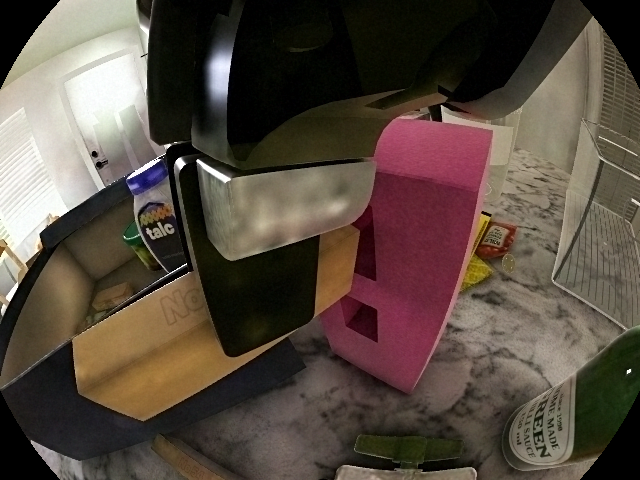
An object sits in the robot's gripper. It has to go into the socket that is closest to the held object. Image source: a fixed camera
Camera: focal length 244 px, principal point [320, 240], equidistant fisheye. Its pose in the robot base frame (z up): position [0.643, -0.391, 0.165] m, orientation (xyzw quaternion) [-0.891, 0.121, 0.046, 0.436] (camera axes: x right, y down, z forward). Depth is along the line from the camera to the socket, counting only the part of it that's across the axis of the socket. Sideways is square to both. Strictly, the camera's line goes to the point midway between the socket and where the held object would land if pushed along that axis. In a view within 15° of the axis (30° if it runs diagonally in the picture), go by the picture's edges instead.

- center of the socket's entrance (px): [348, 239]
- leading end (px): [338, 250]
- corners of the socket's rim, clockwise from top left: [316, 192], [372, 205], [376, 281], [331, 263]
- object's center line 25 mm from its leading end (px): [266, 294]
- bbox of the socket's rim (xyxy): [316, 192, 376, 281]
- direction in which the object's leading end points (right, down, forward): [0.76, -0.43, 0.49]
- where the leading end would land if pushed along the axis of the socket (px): [348, 239]

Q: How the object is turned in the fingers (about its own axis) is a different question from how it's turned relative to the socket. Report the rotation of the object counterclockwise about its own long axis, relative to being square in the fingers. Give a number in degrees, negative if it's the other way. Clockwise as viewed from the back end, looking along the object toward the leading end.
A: -9

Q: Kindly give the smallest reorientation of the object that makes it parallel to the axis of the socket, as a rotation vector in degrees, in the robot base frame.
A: [4, -5, 10]

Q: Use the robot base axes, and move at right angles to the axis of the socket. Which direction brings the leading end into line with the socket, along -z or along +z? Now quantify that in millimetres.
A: 0.1 mm +z

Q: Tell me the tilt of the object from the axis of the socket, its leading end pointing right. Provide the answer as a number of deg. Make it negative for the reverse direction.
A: 12

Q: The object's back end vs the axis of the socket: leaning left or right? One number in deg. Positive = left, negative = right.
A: 12

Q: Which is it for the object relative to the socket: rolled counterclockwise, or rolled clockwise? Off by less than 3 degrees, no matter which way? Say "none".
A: clockwise

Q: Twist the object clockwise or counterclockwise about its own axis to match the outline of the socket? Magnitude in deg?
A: 10 degrees counterclockwise

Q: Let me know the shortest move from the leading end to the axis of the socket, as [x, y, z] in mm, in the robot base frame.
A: [0.0, 0.0, 0.1]
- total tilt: 12 degrees
